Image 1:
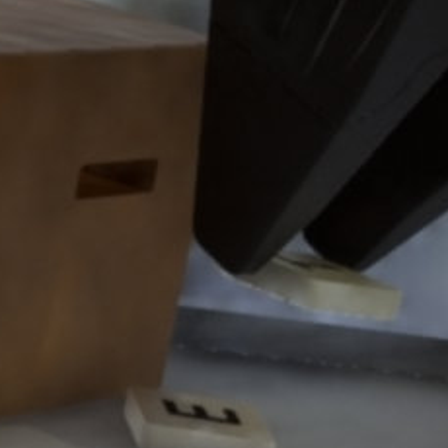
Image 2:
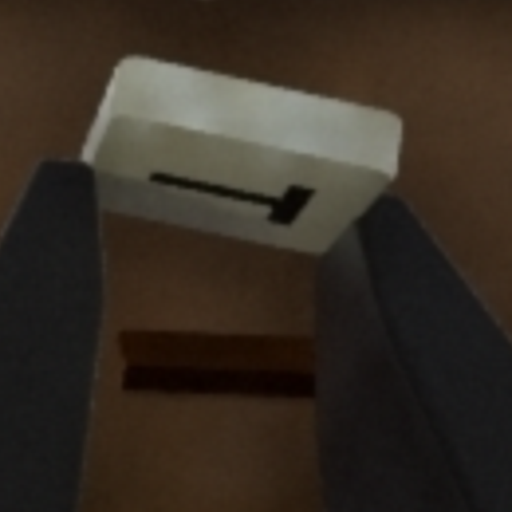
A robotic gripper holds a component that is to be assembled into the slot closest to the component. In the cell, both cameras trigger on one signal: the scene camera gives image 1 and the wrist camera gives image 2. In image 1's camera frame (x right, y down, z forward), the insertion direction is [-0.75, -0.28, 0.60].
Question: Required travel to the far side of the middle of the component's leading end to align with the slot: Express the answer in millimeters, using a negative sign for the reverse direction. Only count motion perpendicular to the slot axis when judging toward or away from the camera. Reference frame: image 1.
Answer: -3
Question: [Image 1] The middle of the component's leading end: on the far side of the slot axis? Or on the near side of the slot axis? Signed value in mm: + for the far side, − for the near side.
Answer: 3
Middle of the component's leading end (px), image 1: [260, 261]
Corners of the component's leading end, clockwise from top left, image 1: [218, 239], [309, 252], [301, 282], [209, 270]
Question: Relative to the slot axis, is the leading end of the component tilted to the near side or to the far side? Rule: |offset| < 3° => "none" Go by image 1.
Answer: Far side
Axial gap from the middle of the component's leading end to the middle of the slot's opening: 25 mm
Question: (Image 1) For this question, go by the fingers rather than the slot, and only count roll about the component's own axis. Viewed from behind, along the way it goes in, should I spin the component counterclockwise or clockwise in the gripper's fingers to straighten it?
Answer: counterclockwise
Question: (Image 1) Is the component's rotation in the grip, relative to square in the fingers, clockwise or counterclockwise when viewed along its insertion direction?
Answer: Clockwise
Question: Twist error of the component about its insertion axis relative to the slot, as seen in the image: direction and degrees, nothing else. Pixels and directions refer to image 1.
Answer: clockwise 6°
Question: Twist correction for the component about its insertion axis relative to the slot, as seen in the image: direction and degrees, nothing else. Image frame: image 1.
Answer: counterclockwise 6°
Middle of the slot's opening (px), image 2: [234, 364]
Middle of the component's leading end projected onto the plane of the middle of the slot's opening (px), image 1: [119, 212]
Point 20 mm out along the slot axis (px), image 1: [231, 217]
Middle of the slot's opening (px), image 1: [117, 178]
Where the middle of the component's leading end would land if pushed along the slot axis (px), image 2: [209, 302]
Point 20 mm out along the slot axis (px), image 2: [233, 294]
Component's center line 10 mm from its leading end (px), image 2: [232, 159]
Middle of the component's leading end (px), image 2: [205, 204]
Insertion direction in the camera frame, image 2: [0.04, 0.31, 0.95]
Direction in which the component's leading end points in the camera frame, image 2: [-0.16, 0.29, 0.94]
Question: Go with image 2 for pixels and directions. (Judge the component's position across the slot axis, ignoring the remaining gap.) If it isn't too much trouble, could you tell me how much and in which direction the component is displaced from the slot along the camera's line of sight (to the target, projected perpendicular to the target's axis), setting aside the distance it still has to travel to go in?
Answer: 5 mm away from the camera
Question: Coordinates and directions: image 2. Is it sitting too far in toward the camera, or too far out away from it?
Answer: Too far out away from it
